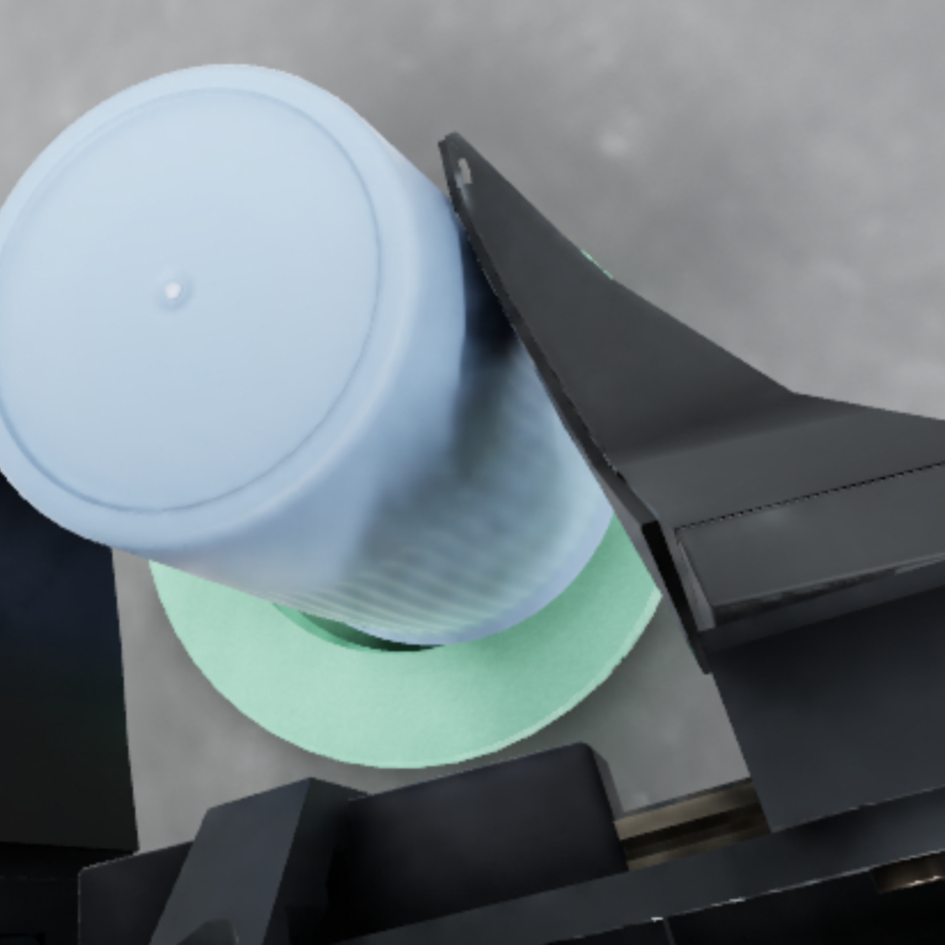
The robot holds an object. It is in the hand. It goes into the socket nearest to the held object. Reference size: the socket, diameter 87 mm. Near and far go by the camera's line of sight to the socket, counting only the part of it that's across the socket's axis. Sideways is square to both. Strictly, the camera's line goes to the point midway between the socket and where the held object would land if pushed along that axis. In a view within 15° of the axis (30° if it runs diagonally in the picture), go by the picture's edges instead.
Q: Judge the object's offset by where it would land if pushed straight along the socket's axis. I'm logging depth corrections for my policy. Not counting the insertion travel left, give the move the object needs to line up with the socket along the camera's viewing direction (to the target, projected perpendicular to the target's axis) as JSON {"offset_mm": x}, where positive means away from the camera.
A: {"offset_mm": 10.8}

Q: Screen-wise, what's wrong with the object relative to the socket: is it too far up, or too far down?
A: It's too far up on the screen.

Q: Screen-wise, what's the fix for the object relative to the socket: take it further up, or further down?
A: Take it further down on the screen.

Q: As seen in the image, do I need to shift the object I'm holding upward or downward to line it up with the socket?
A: downward
